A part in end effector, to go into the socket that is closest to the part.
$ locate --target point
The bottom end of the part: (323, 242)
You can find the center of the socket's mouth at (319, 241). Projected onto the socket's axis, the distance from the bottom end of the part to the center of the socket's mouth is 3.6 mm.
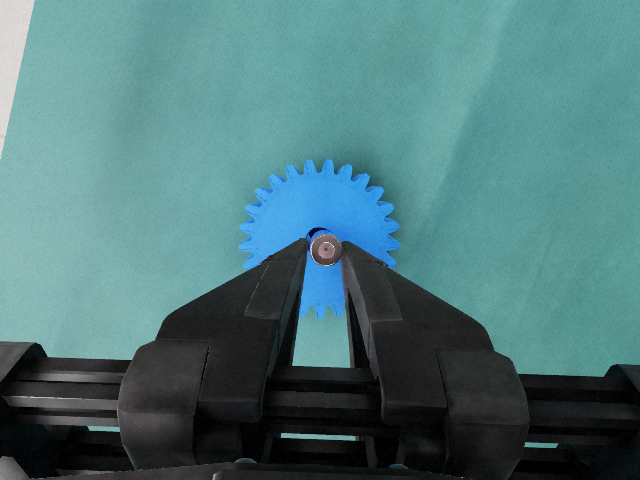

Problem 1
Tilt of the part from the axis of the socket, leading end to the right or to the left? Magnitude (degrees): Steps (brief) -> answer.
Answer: Leading end at (323, 242)
50 mm back along its center line: (326, 250)
If it were straight, that would be at (325, 262)
The difference has a component of 0.3 px to the right
At about 2.74 px/mm, that's 0.3 / 2.74 = 0.1 mm
Its rear end leans asin(0.1 / 50) = 0° that way
So: 0°
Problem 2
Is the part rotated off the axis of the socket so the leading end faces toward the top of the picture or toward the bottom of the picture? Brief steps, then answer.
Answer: Leading end at (323, 242)
50 mm back along its center line: (326, 250)
If it were straight, that would be at (325, 262)
The difference has a component of 12.4 px toward the top of the picture
At about 2.7 px/mm, that's 12.4 / 2.7 = 4.6 mm
Its rear end leans asin(4.6 / 50) = 5° that way, so its leading end points toward the bottom of the picture
So: Down
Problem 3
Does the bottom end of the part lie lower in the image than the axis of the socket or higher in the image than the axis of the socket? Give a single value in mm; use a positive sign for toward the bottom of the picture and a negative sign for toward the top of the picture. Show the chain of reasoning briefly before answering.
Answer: Leading end at (323, 242), socket at (319, 241)
Gap along the axis ≈ 3.6 mm
Pushed straight in, it lands at (323, 241)
Its miss has a component of 0.3 px toward the top of the picture
Scale that way ≈ 1.98 px/mm
Offset = 0.3 / 1.98 = 0.2 mm
So: -0.2
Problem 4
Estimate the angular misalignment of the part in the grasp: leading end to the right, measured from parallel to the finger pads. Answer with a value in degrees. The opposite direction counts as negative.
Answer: -2
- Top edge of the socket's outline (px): (319, 227)
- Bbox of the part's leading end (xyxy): [311, 229, 335, 254]
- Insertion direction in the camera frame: [-0.01, -0.15, 0.99]
